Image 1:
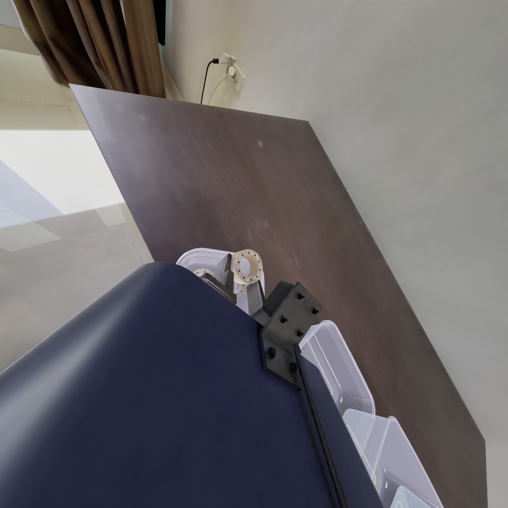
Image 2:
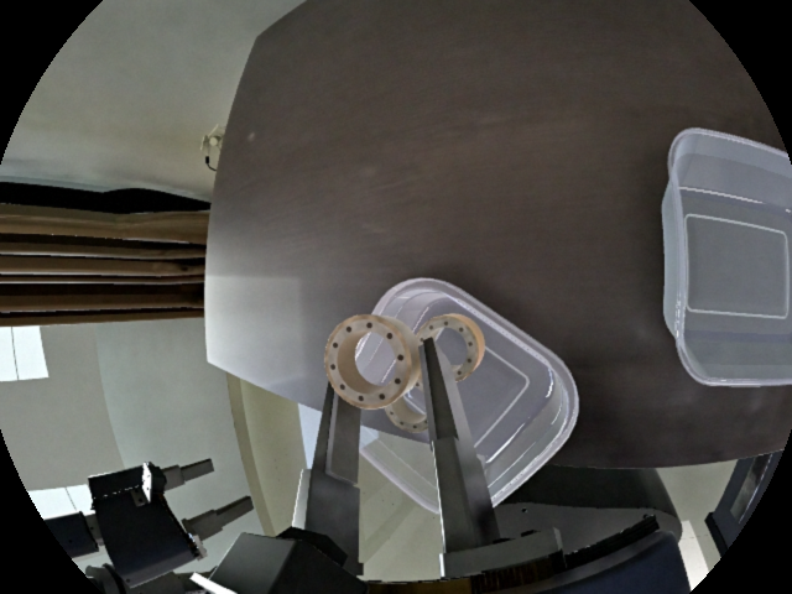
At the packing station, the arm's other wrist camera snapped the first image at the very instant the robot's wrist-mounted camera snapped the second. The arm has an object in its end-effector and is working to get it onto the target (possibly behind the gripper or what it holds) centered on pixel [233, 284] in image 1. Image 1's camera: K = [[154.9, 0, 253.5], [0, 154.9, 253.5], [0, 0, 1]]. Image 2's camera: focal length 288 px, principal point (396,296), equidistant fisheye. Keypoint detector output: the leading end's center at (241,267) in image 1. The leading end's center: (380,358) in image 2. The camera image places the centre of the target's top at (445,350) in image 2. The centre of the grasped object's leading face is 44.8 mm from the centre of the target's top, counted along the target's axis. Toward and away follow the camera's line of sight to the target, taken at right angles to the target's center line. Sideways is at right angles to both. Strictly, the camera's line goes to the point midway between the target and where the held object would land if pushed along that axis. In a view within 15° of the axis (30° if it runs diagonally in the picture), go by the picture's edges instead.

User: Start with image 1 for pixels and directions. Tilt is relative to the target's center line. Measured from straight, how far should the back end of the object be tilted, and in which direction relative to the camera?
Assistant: 7°, toward the camera

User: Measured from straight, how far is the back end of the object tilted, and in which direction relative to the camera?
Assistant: 7°, away from the camera

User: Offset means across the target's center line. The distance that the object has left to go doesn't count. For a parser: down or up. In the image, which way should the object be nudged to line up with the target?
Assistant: down

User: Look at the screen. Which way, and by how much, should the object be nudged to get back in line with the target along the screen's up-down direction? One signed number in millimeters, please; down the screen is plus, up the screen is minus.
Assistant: +17.0 mm
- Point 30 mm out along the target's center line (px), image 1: (241,281)
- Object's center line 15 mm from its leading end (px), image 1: (248,266)
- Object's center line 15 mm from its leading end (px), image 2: (367,362)
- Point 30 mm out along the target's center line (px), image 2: (425,360)
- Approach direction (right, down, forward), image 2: [0.48, -0.01, 0.88]
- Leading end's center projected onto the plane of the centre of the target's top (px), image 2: (419,343)
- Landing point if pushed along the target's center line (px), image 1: (230,273)
